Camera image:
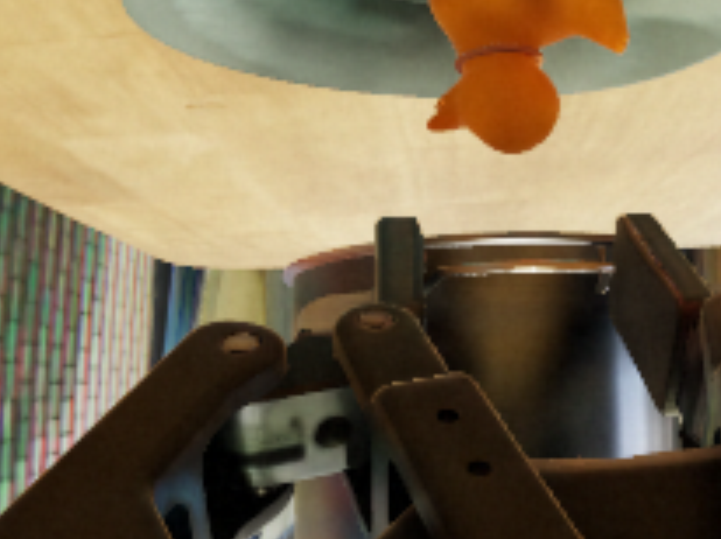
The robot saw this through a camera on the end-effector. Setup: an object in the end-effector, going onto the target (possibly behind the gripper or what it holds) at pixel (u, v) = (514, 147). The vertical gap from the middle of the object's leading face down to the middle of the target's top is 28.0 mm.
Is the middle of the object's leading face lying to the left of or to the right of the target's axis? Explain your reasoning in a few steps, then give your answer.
Leading end at [481, 271], target at [514, 147]
Gap along the axis ≈ 28.0 mm
Pushed straight on, it lands at [475, 159]
Its miss has a component of 40.0 px to the left
Scale that way ≈ 4.1 px/mm
Offset = 40.0 / 4.1 = 9.8 mm
Answer: left
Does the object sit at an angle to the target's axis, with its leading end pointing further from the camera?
yes
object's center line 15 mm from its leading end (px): [483, 332]
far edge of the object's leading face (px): [486, 298]
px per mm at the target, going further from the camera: 1.0
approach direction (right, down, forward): [-0.03, -0.96, 0.26]
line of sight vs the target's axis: 76°
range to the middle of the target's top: 21.9 cm
